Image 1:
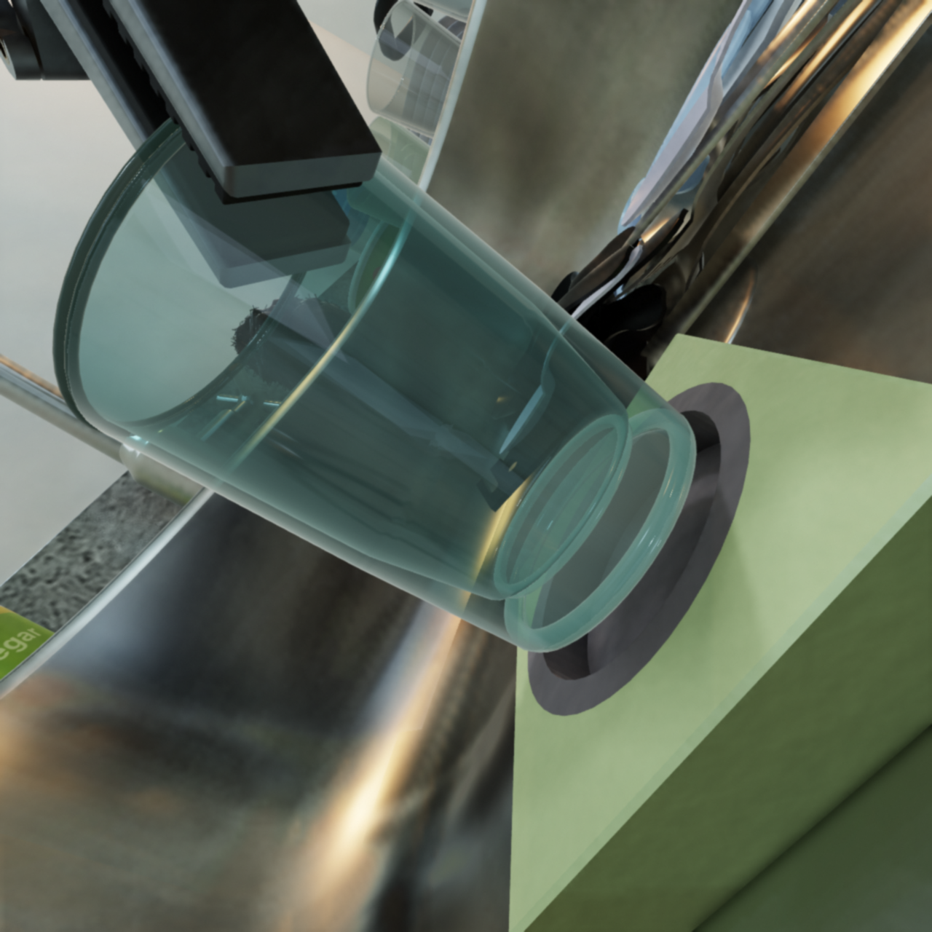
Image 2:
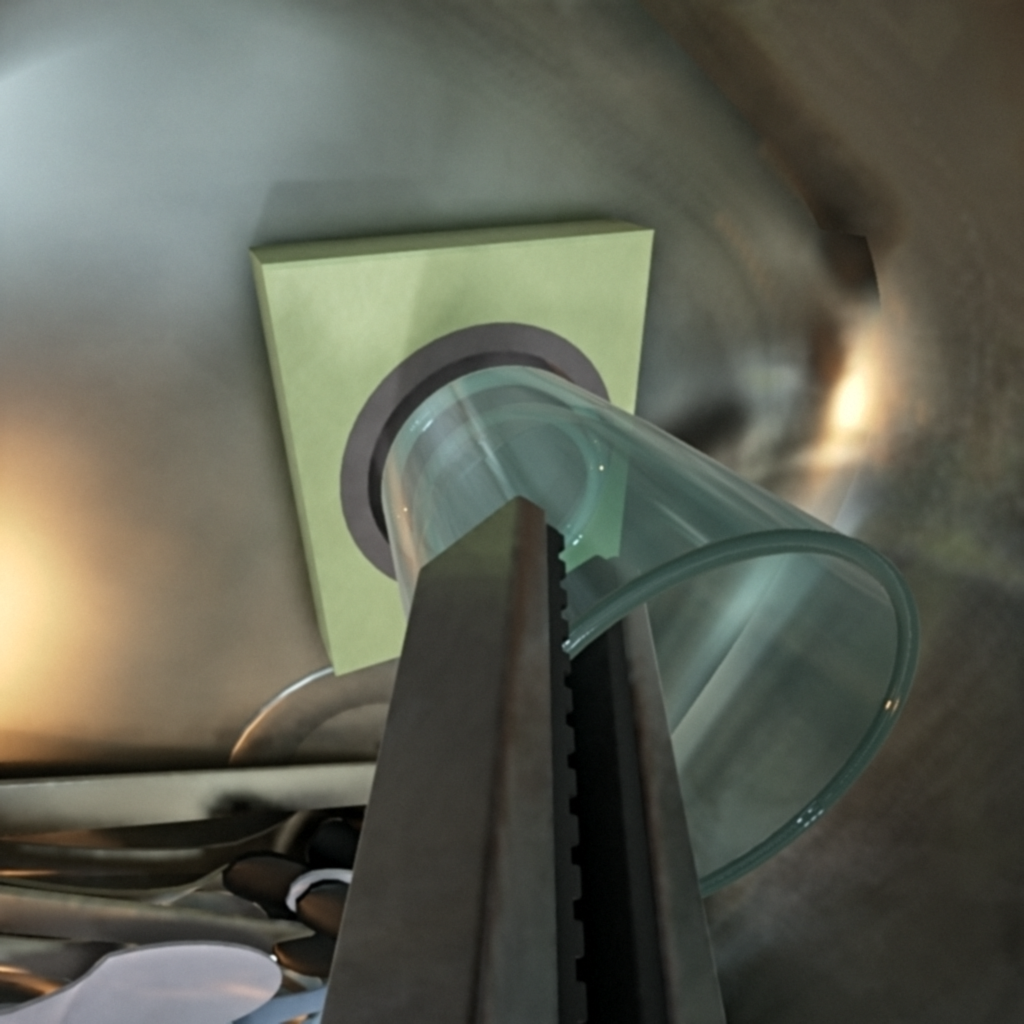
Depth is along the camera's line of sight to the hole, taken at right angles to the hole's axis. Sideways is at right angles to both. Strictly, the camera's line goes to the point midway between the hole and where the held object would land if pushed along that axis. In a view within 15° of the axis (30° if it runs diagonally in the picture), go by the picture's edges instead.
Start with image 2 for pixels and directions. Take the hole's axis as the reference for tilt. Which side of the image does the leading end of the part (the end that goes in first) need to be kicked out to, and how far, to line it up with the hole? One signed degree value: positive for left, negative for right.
3°
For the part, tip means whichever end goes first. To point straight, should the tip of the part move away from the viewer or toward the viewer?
toward
